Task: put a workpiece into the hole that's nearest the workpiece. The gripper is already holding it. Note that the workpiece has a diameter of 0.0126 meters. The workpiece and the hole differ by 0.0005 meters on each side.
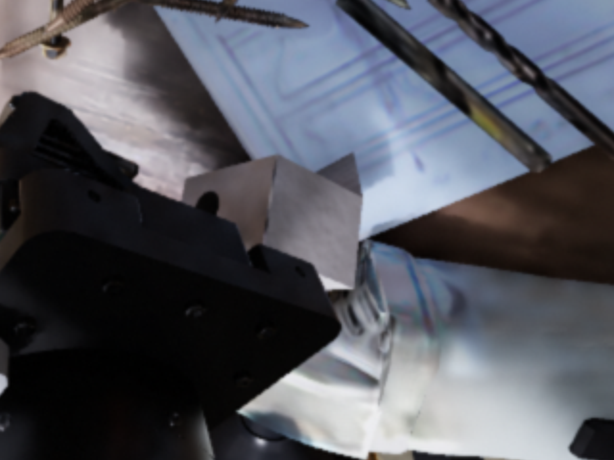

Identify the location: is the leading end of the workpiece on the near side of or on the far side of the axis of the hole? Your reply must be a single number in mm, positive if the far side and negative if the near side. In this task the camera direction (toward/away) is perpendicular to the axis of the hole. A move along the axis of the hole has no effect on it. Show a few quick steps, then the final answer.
Leading end at (134, 172), hole at (205, 209)
Gap along the axis ≈ 30.2 mm
Pushed straight in, it lands at (205, 203)
Its miss has a component of 3.2 px to the far side
Scale that way ≈ 1.7 px/mm
Offset = 3.2 / 1.7 = 1.9 mm
Answer: 1.9
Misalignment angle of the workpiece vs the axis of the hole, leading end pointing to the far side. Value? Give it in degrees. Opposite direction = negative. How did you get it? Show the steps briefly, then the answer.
Leading end at (134, 172)
30 mm back along its center line: (54, 137)
If it were straight, that would be at (55, 138)
The difference has a component of 1.3 px to the far side
At about 1.19 px/mm, that's 1.3 / 1.19 = 1.1 mm
Its tail end leans asin(1.1 / 30) = 2° that way, so its leading end points to the near side
Answer: -2
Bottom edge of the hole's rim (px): (198, 227)
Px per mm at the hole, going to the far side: 1.7
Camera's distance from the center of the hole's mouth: 22.8 cm
